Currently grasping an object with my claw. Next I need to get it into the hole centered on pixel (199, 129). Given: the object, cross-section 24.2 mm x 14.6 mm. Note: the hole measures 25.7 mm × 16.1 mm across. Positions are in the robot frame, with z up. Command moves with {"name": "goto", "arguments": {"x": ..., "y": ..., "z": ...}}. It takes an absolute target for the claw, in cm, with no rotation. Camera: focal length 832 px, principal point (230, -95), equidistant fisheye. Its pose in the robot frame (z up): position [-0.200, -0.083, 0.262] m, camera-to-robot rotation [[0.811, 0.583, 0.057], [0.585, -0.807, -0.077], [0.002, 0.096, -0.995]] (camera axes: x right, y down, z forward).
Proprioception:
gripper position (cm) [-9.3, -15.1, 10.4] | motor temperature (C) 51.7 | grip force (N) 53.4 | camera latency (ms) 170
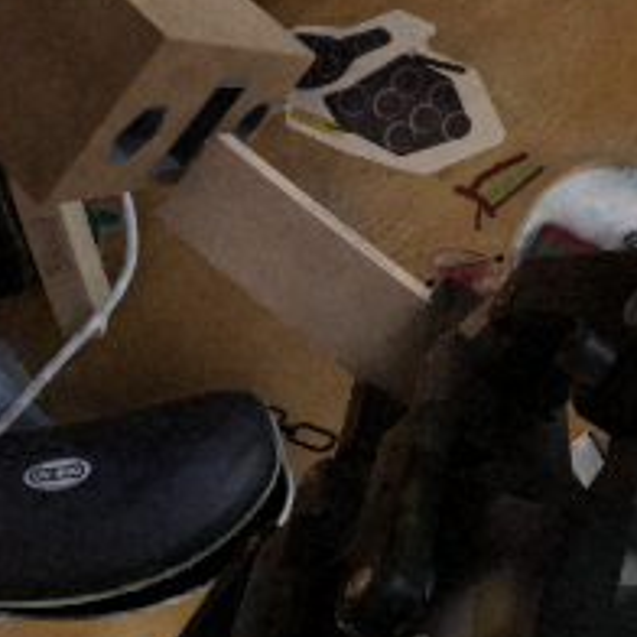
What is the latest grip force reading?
53.4 N
